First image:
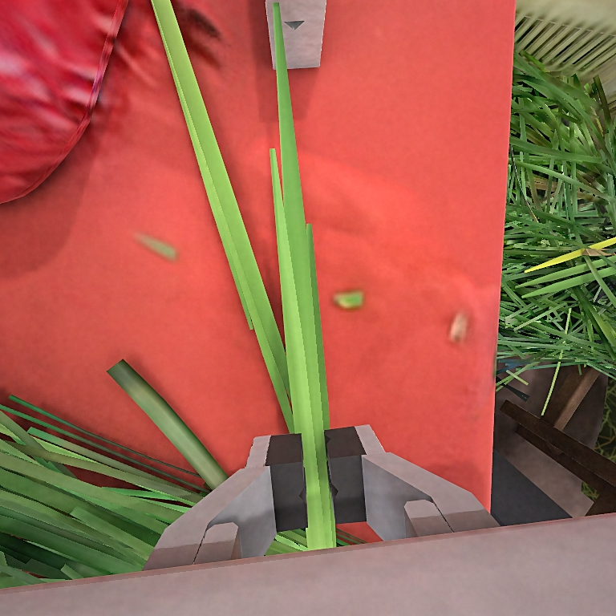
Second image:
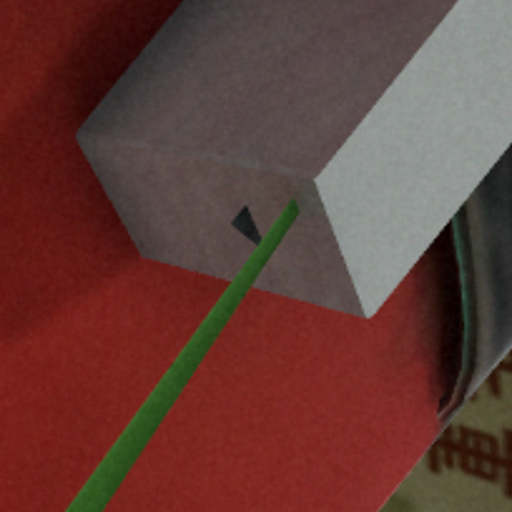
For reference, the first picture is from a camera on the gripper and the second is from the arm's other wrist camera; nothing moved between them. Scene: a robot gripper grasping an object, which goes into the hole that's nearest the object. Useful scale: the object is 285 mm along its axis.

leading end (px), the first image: (275, 3)
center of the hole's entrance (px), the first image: (294, 25)
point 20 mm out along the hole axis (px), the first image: (299, 93)
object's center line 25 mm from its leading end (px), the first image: (283, 91)
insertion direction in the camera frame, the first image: [-0.08, -0.99, -0.13]
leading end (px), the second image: (294, 204)
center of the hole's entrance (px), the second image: (243, 226)
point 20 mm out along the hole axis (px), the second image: (107, 397)
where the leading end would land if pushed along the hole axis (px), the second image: (297, 199)
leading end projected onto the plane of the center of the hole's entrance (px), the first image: (275, 1)
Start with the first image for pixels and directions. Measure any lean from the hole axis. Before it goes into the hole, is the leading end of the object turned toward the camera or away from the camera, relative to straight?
away
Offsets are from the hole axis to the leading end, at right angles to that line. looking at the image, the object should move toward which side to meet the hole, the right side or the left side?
the right side
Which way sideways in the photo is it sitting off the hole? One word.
left
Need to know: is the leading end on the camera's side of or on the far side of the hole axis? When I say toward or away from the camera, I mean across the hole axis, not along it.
camera's side
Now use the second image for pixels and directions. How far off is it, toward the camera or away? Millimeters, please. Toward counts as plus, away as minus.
+9.1 mm
